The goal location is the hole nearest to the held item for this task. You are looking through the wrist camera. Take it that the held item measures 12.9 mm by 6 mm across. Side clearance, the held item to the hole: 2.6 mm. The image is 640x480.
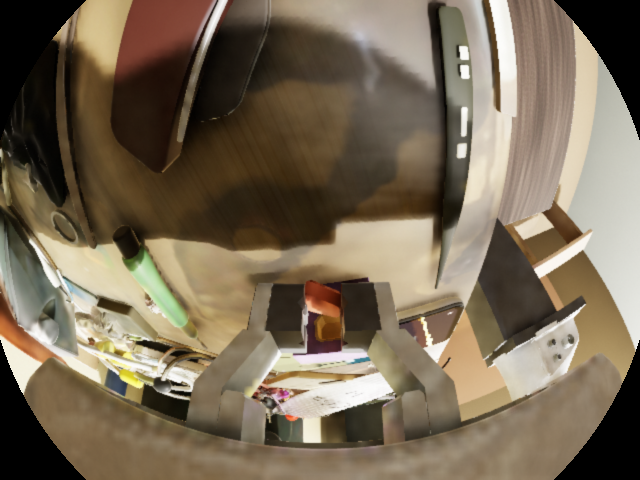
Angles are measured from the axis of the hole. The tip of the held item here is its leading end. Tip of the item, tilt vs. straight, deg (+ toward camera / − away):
-5.1°
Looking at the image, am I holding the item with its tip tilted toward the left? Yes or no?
Yes
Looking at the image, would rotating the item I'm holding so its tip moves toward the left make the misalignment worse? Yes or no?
Yes
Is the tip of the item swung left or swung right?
It's swung left.
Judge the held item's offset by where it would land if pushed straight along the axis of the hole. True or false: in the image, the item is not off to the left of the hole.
False
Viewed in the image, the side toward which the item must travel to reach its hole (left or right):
Right
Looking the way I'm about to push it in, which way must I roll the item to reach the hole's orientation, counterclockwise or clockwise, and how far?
Counterclockwise, 20.3°.
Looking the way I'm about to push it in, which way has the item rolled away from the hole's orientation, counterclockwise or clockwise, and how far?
Clockwise, 20.3°.
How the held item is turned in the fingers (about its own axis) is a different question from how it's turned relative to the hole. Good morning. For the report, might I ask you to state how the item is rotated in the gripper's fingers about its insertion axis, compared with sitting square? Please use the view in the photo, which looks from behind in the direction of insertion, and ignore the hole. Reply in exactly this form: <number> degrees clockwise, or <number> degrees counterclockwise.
17.6 degrees clockwise
